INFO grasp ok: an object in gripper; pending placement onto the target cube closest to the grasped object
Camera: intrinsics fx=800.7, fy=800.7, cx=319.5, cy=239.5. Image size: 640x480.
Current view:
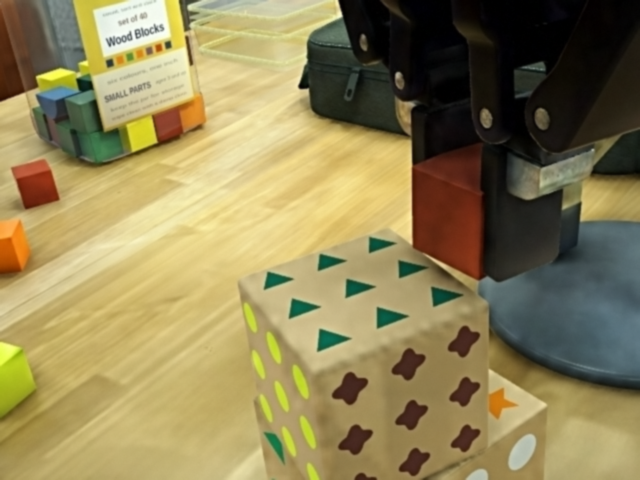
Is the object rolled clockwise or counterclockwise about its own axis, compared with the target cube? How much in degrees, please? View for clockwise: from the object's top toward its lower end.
12° counterclockwise
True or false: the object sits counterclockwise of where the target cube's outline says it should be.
True.
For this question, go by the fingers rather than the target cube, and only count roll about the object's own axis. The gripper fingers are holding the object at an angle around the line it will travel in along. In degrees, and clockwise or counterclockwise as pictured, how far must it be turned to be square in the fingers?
11 degrees, clockwise
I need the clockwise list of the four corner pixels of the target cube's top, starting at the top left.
(235, 276), (388, 224), (490, 300), (313, 370)
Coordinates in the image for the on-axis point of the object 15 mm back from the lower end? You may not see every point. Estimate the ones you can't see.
(476, 201)
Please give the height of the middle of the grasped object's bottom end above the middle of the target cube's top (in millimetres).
7
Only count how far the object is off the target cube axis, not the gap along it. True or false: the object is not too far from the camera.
False
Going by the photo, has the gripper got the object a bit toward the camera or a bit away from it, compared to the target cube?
A bit away from the camera, 7 mm.
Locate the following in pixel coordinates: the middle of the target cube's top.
(356, 287)
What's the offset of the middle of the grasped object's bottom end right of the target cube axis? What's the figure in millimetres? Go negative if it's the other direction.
34
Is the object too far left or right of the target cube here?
right
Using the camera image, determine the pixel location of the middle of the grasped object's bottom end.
(474, 248)
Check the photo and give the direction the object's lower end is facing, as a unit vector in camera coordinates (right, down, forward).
[0.07, 0.87, 0.49]
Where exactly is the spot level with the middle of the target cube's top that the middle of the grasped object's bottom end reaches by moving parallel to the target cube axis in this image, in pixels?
(474, 269)
